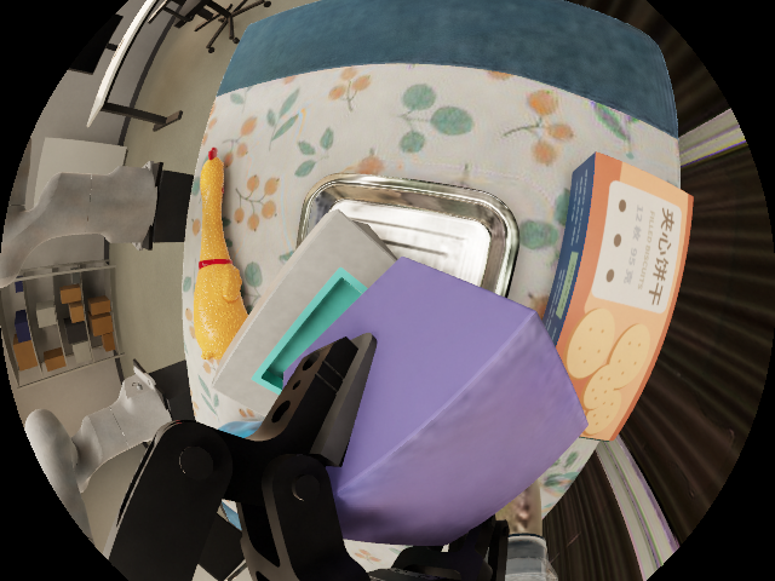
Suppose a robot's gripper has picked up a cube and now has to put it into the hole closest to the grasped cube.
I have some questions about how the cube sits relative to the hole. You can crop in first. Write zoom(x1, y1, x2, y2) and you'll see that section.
zoom(200, 181, 600, 581)
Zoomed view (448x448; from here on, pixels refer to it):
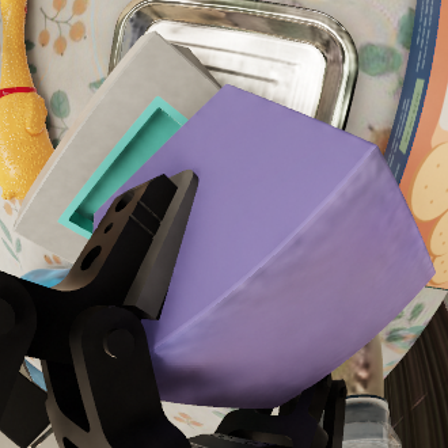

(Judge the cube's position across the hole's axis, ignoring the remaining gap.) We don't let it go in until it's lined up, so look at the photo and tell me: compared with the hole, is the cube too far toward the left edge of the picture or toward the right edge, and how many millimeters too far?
Toward the right edge, 13.5 mm

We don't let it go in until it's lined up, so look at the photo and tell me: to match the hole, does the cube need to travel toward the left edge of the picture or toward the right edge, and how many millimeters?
Toward the left edge, 13.5 mm

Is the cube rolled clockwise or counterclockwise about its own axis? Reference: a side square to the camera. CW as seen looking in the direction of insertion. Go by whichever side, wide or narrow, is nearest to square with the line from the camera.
counterclockwise

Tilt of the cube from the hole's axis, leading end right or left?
right

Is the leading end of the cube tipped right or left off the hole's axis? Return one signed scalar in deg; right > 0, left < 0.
5.3

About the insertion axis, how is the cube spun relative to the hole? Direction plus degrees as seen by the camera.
CW 4.1°

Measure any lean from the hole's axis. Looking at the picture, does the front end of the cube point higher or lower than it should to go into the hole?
higher

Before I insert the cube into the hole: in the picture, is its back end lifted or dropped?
Dropped

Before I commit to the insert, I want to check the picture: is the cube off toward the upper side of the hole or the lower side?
It's off toward the upper side in the picture.

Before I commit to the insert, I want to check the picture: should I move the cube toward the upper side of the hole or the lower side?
Move it toward the lower side in the picture.
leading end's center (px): (220, 202)
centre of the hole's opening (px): (167, 202)
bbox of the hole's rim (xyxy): [67, 103, 255, 275]
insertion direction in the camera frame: [-0.38, -0.20, 0.90]
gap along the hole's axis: 33.1 mm
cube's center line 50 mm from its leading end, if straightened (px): (295, 276)
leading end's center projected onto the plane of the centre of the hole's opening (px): (192, 173)
